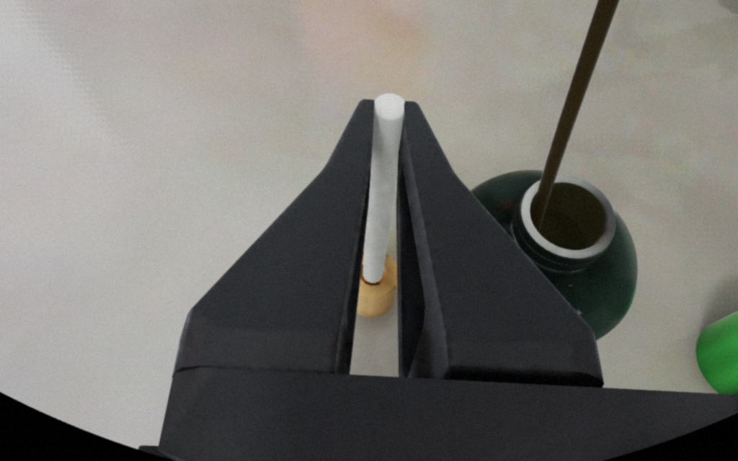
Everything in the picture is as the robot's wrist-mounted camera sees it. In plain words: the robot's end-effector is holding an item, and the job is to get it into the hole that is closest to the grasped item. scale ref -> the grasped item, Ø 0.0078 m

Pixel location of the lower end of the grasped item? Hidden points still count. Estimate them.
(372, 274)
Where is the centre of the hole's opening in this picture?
(372, 272)
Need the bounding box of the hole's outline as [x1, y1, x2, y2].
[359, 260, 386, 285]
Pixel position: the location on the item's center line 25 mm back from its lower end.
(375, 248)
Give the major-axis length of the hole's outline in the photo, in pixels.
28 px
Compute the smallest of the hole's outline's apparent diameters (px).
25 px
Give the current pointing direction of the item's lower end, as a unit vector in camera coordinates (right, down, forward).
[-0.03, 0.44, 0.90]
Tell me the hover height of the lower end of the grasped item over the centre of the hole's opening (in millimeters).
3 mm
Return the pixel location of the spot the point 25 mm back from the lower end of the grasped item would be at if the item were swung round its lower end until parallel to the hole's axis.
(374, 248)
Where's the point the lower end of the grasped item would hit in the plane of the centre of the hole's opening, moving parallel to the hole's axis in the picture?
(372, 276)
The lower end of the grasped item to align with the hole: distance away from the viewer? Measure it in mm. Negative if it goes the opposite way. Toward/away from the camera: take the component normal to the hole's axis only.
2
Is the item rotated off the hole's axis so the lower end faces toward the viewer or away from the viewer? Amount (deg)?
0°
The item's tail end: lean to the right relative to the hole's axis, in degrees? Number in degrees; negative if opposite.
1
